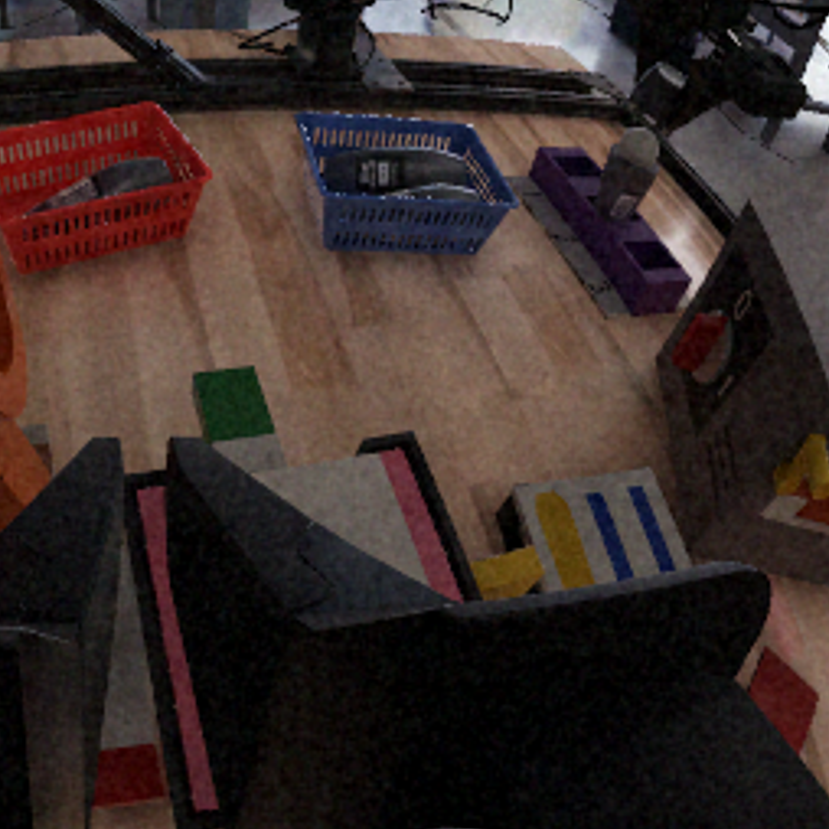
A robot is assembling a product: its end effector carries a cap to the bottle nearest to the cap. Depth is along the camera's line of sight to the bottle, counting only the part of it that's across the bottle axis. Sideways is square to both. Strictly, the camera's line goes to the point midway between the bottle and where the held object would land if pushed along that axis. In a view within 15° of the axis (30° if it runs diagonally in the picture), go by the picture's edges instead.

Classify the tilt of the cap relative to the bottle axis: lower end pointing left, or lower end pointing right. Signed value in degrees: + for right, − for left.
-7

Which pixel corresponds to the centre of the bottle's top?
(646, 130)

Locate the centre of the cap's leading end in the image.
(656, 107)

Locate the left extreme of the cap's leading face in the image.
(631, 91)

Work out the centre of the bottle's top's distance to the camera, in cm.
63.8 cm

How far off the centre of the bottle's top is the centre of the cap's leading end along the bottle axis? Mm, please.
Hard to tell from this far: about 0 to 57 mm. A closer look would help.

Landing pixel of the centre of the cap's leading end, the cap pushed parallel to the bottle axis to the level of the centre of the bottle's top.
(646, 132)
